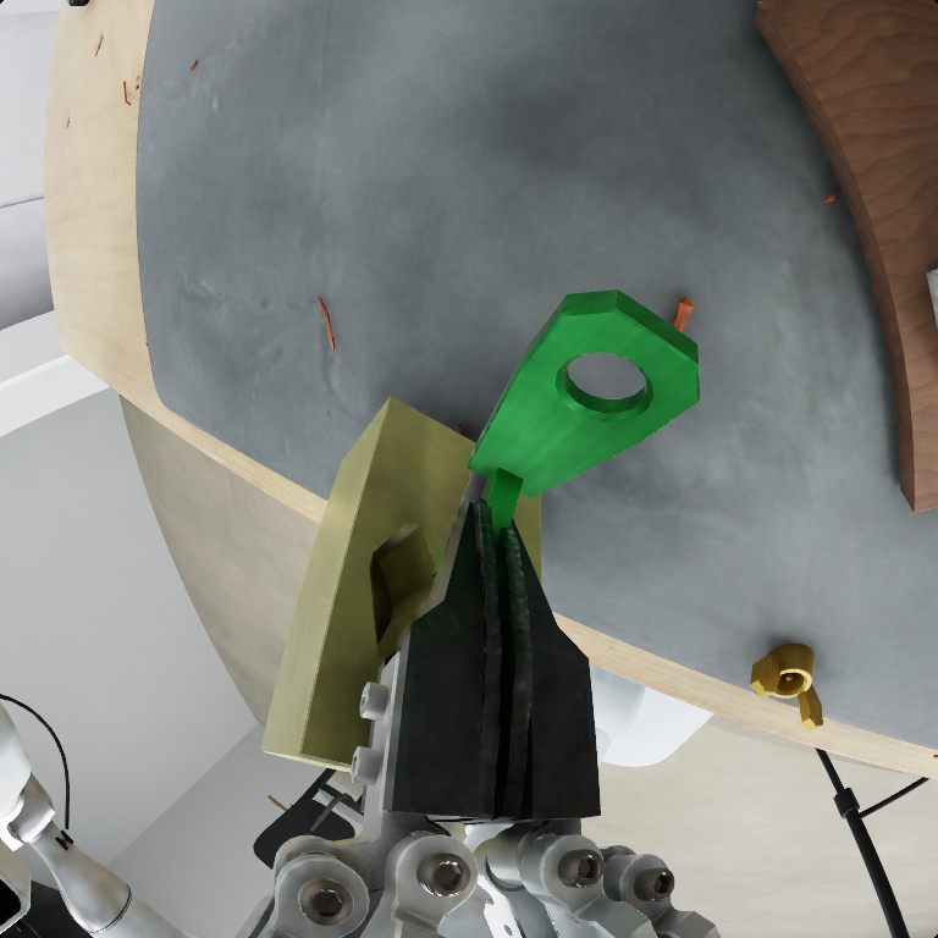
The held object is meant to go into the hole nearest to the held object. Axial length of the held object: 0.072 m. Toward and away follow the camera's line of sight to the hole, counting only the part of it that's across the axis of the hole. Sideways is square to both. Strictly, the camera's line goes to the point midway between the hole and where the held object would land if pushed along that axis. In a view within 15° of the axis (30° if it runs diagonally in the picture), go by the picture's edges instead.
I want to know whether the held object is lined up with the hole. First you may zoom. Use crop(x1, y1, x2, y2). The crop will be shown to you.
crop(290, 300, 780, 790)
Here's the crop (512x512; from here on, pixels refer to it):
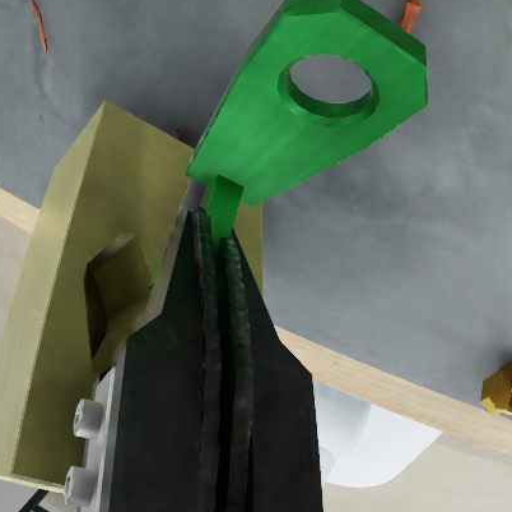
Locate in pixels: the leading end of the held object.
[184, 225]
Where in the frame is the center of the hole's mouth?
[118, 299]
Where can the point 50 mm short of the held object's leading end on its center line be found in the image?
[294, 128]
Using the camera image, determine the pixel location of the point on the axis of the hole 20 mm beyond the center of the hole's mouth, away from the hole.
[166, 267]
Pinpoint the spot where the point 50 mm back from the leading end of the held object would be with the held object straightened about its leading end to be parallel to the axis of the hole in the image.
[342, 101]
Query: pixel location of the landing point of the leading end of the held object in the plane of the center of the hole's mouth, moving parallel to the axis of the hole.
[160, 243]
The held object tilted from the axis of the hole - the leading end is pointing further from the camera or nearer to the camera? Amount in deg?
further, 19°
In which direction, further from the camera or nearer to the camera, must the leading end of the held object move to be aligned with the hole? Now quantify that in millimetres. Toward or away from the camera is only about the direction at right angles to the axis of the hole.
nearer, 21 mm
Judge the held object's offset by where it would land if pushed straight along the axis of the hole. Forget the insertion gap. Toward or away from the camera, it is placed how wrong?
Too far away from the camera
